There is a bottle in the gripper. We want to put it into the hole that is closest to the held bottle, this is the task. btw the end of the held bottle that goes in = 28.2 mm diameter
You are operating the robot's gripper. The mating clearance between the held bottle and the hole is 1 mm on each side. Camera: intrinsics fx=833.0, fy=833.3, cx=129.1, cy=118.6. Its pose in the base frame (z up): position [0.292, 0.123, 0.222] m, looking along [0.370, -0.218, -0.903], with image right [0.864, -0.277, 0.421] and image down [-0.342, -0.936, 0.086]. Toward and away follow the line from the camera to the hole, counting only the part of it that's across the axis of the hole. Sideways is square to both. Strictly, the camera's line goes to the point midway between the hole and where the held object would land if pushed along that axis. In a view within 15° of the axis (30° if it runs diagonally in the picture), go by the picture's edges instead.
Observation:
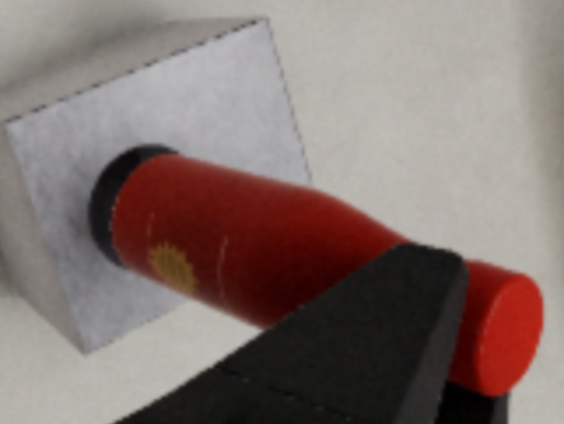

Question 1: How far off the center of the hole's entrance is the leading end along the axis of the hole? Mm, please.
9.2 mm
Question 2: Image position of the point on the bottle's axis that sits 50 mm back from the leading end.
[341, 281]
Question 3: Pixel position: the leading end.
[157, 214]
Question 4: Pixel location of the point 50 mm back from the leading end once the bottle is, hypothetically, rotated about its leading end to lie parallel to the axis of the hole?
[292, 271]
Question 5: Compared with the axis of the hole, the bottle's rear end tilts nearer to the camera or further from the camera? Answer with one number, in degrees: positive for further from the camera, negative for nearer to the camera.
14
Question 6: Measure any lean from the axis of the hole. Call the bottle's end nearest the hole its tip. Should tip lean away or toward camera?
away
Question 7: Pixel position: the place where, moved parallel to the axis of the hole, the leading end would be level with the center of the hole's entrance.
[139, 207]
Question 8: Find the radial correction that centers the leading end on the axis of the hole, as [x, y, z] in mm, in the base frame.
[2.0, -1.2, 0.0]
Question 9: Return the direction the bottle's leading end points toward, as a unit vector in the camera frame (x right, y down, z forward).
[-0.62, -0.14, 0.77]
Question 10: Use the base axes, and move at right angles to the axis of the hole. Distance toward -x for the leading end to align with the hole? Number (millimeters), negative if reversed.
-2.0
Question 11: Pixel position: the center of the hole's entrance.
[148, 208]
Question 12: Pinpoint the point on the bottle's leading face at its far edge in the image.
[198, 231]
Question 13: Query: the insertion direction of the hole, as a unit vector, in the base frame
[0.00, 0.00, -1.00]
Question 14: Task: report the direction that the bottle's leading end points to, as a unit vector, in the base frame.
[-0.20, 0.14, -0.97]
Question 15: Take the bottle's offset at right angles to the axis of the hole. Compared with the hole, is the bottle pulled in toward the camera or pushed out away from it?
Pulled in
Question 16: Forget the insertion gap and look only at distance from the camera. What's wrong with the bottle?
Too close to the camera.
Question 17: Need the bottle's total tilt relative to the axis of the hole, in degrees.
14 degrees
